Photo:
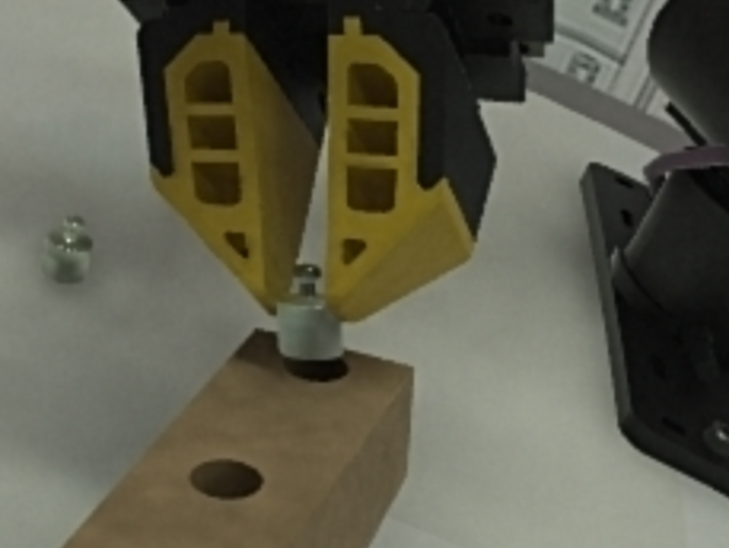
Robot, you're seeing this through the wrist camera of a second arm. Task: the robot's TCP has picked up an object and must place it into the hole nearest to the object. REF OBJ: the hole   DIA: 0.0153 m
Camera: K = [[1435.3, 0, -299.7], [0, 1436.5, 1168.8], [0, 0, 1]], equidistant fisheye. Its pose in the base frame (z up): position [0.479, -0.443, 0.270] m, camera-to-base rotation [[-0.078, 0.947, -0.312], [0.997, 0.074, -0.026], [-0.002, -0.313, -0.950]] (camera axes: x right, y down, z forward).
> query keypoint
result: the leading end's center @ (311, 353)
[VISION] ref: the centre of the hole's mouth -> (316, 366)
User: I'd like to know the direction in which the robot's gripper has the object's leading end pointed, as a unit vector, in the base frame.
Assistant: [0.43, 0.25, -0.87]
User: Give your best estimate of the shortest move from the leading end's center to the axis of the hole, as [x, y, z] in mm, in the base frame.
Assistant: [-4.0, 2.1, -0.2]
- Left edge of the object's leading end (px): (279, 352)
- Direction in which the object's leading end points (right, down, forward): [0.21, 0.69, 0.69]
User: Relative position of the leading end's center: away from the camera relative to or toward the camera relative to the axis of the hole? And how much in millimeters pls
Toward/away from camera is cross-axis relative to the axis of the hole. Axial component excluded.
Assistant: Toward, 4 mm
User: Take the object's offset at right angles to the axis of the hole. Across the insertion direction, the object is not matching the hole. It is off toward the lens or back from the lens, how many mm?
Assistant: Toward the lens, 4 mm.
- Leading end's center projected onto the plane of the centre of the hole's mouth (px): (311, 374)
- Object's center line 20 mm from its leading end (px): (306, 269)
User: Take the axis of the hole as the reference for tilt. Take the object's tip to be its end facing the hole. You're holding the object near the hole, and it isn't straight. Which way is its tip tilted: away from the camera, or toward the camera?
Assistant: toward
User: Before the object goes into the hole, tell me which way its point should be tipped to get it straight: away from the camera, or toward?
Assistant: Away
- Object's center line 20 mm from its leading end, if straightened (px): (311, 275)
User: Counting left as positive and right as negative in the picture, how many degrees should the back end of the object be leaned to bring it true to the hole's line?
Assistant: -3.1°
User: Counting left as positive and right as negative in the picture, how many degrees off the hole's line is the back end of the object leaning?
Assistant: 3.1°
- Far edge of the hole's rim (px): (316, 351)
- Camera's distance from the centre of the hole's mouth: 35.3 cm
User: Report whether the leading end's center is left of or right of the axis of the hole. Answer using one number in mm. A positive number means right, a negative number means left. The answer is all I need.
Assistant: -1
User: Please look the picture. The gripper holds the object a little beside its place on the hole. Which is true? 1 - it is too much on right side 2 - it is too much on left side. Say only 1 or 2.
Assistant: 2
